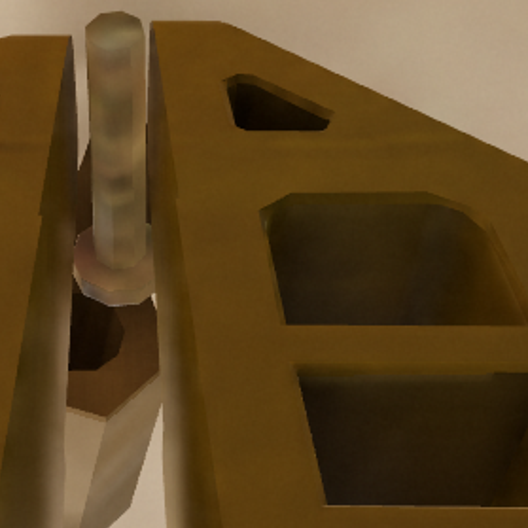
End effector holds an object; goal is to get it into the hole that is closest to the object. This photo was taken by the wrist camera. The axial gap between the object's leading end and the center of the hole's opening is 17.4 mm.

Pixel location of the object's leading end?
(120, 270)
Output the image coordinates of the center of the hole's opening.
(78, 331)
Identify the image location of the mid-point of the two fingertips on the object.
(118, 94)
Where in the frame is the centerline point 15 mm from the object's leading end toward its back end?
(117, 122)
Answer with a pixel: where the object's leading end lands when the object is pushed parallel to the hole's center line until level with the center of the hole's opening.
(92, 390)
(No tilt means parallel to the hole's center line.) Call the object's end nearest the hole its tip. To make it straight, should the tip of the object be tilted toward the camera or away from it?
The tip should be tilted 5° away from the camera.
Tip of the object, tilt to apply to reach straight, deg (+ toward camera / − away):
-5°
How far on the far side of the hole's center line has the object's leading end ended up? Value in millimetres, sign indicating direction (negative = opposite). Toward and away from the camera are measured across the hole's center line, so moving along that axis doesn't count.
-5.1
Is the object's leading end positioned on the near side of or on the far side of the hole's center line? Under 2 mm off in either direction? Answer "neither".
Near side
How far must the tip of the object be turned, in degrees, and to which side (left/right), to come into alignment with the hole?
9 degrees, left
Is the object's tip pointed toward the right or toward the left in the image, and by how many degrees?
Toward the right, 9°
